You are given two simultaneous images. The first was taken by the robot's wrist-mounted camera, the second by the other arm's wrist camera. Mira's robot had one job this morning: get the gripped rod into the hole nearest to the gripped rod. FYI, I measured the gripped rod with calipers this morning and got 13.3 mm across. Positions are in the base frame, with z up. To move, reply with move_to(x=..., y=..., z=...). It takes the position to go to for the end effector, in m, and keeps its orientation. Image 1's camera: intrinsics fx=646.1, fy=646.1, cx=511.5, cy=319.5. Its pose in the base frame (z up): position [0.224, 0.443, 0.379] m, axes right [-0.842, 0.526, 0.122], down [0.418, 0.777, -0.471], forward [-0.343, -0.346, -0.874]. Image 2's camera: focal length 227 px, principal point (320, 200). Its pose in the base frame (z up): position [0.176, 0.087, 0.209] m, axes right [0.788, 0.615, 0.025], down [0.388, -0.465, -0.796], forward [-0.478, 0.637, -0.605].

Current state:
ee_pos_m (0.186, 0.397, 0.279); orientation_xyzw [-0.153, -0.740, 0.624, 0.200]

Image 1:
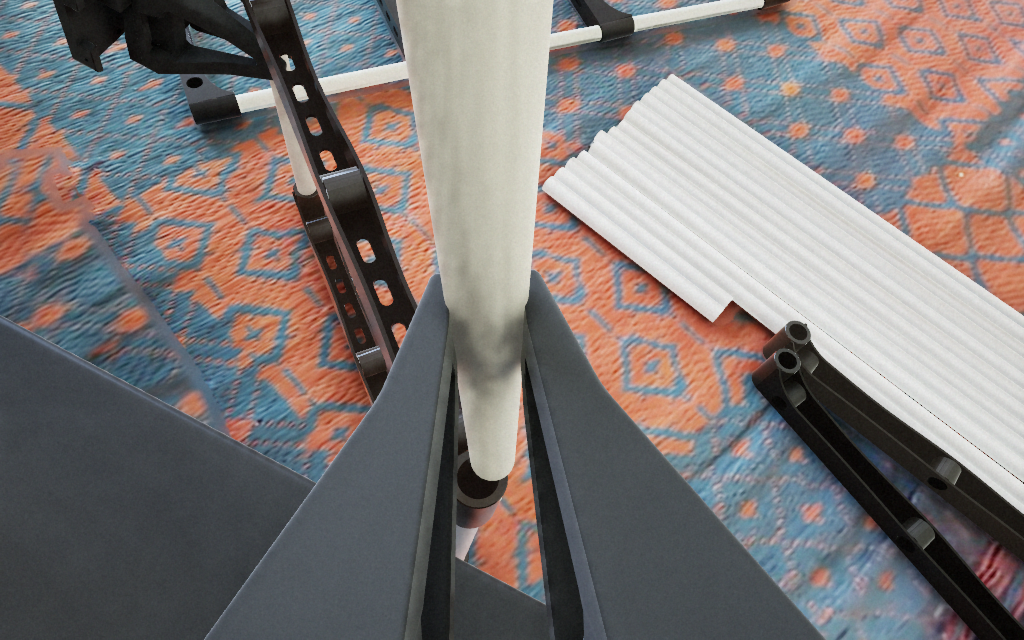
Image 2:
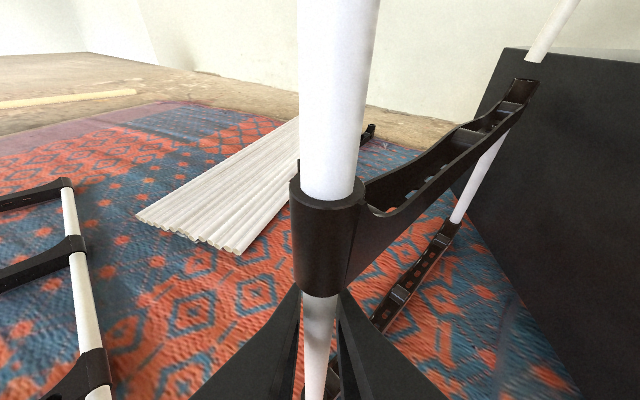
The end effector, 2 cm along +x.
move_to(x=0.206, y=0.397, z=0.279)
